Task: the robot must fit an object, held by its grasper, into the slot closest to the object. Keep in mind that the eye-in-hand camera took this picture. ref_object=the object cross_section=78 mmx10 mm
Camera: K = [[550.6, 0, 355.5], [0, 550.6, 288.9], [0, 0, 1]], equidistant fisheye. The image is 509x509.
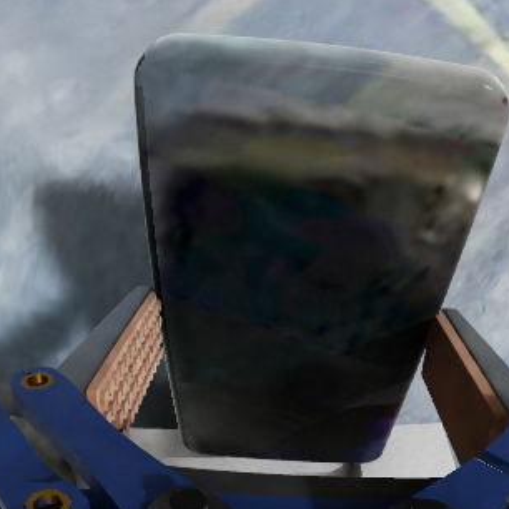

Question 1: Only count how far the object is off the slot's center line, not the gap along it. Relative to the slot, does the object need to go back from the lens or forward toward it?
Forward toward the lens, 6 mm.
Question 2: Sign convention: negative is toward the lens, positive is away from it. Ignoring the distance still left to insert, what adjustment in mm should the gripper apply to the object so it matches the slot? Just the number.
-6
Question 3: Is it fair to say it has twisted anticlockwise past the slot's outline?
No
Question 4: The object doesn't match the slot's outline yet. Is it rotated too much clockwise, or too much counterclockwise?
It's rotated too much clockwise.
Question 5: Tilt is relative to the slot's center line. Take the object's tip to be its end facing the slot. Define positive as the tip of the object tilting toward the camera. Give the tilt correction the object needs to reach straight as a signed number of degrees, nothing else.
5
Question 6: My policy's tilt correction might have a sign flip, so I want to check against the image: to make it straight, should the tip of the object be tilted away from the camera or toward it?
The tip should be tilted toward the camera.
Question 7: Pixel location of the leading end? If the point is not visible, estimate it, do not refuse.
(281, 452)
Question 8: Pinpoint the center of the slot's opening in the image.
(260, 471)
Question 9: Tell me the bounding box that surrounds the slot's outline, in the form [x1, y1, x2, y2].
[157, 454, 363, 486]
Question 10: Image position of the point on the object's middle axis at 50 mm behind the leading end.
(289, 380)
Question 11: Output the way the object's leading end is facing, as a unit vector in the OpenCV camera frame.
[-0.15, 0.70, 0.70]
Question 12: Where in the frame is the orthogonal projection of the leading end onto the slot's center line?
(261, 464)
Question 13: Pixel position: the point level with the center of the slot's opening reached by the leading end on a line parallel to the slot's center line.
(281, 459)
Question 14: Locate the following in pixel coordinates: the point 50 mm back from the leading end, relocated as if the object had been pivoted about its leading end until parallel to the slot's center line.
(290, 370)
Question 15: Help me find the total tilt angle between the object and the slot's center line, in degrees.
5°
